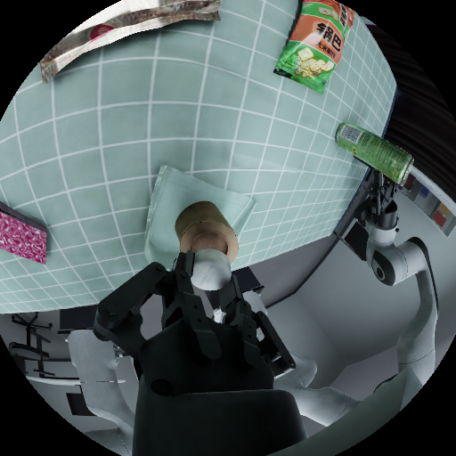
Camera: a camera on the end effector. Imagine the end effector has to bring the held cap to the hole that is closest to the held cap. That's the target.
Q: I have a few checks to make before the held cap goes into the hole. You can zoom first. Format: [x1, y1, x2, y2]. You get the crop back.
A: [170, 210, 270, 310]
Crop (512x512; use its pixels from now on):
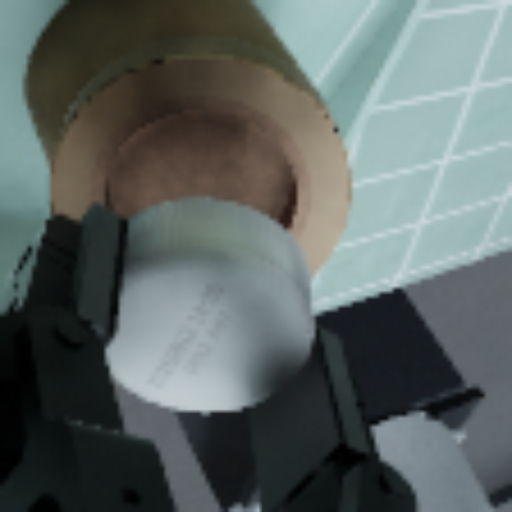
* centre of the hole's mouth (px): (200, 200)
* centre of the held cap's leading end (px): (204, 284)
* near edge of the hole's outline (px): (197, 110)
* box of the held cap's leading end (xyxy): [97, 196, 312, 360]
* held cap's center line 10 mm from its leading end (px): (201, 319)
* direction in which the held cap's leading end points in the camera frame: [-0.03, -0.46, 0.89]
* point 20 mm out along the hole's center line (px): (202, 247)
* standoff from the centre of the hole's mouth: 29 mm
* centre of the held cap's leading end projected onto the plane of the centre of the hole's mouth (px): (200, 212)
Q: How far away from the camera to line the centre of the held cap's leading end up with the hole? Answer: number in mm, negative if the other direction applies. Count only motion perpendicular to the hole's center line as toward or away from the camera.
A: -3
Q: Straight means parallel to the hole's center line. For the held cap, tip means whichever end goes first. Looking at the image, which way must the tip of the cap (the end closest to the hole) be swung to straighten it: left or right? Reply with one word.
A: left
